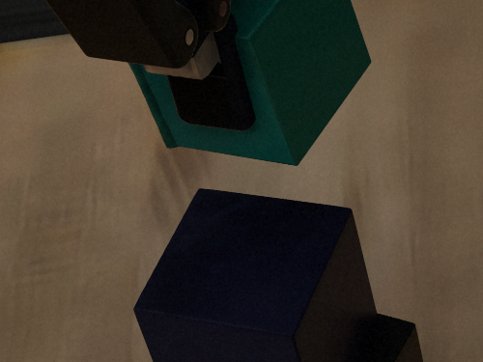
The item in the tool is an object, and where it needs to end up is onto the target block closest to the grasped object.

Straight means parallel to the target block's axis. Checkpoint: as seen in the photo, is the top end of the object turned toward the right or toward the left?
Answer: left
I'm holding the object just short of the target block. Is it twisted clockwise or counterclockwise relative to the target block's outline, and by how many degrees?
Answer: Clockwise, 9 degrees.
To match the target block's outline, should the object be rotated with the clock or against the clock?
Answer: against
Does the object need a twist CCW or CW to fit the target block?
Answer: It needs a 9° twist CCW.
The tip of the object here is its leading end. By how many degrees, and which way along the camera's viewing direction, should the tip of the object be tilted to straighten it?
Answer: 4° away from the camera
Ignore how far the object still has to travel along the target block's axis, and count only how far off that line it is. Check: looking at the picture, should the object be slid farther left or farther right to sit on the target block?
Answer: Farther left
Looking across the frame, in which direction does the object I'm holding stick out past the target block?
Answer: To the right.
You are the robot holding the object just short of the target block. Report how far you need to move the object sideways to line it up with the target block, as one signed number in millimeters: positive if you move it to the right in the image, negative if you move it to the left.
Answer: -19 mm
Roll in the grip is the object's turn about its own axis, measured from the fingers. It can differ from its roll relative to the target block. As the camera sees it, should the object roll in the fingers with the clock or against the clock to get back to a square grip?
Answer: against the clock
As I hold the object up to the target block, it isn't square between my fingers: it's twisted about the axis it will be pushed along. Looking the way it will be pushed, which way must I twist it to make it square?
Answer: Counterclockwise
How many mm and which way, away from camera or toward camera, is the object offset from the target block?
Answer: 27 mm away from the camera.
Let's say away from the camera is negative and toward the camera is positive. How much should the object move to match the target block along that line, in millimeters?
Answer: +27 mm
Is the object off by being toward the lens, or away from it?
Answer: Away from the lens, 27 mm.
